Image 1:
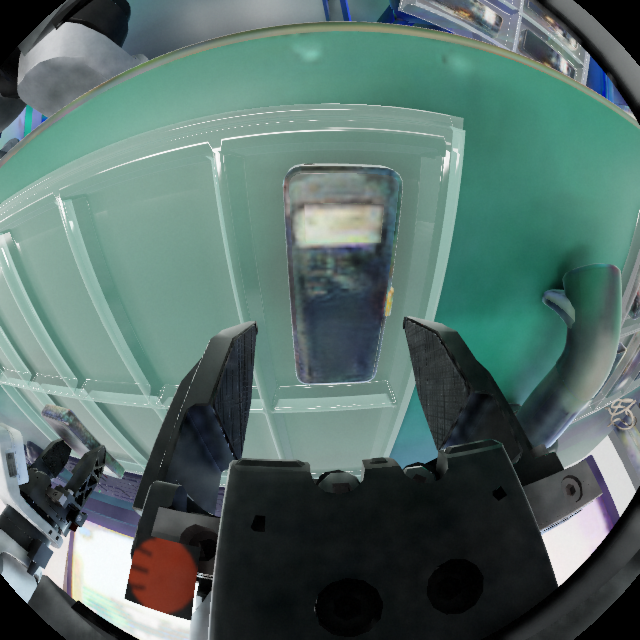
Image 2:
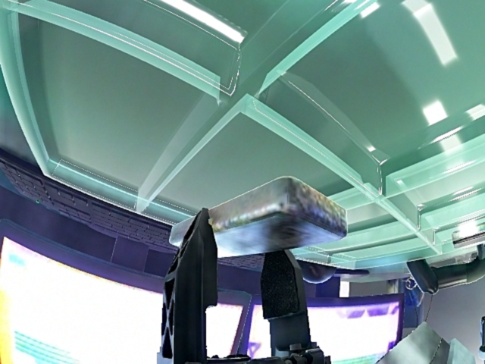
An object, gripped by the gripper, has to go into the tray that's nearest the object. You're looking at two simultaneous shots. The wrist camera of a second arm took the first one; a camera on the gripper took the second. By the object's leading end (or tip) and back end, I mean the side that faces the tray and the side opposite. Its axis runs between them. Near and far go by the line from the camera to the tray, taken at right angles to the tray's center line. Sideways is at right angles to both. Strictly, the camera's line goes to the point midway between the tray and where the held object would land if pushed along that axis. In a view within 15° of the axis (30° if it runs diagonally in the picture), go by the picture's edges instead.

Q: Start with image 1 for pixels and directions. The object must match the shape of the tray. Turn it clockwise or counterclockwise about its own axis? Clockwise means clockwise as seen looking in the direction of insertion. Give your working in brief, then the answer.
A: Across its leading end, its midline runs from (57, 405) to (113, 465)
Matched to the tray, that would run from (56, 404) to (114, 465)
So it's rolled about 2° clockwise
=> counterclockwise
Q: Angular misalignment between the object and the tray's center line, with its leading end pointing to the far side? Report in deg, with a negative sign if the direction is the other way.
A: 0
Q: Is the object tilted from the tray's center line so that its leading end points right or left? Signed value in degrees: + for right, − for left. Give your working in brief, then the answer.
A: Leading end at (87, 439)
10 mm back along its center line: (83, 447)
If it were straight, that would be at (84, 447)
The difference has a component of 0.2 px left
At about 0.93 px/mm, that's 0.2 / 0.93 = 0.2 mm
Its back end leans asin(0.2 / 10) = 1° that way, so its leading end points right
=> 1
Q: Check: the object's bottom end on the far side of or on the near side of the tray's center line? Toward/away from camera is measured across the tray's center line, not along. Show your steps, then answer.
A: Image 1: leading end at (87, 439), tray at (91, 438)
Image 2: leading end at (240, 220), tray at (226, 210)
Let g be the gap along the axis, d the offset away from image 1's camera, and s the offset to the right in image 1
s ≈ -4.4 mm
In image 1 it looks 3.5 mm out along the axis: 0.95 g + 0.3 d = 3.5
In image 2 it looks 9.2 mm across the axis (right is positive): -0.97 d + 0.24 s = 9.2
Solving: g = 7.0 mm, d = -10.6 mm
=> near side
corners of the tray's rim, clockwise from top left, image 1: (32, 390), (77, 399), (150, 474), (102, 463)
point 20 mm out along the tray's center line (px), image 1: (85, 453)
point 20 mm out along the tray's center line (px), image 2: (221, 241)
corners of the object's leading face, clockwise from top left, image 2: (172, 224), (288, 169), (348, 208), (220, 240)
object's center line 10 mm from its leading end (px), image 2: (238, 236)
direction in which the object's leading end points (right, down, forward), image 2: [0.13, -0.87, 0.48]
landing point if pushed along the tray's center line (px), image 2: (242, 209)
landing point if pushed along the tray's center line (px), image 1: (89, 434)
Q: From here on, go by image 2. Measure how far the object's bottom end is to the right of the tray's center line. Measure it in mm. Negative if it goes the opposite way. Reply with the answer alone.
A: 9.5
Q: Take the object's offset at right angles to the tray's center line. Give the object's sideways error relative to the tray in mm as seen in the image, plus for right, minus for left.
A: +9.5 mm
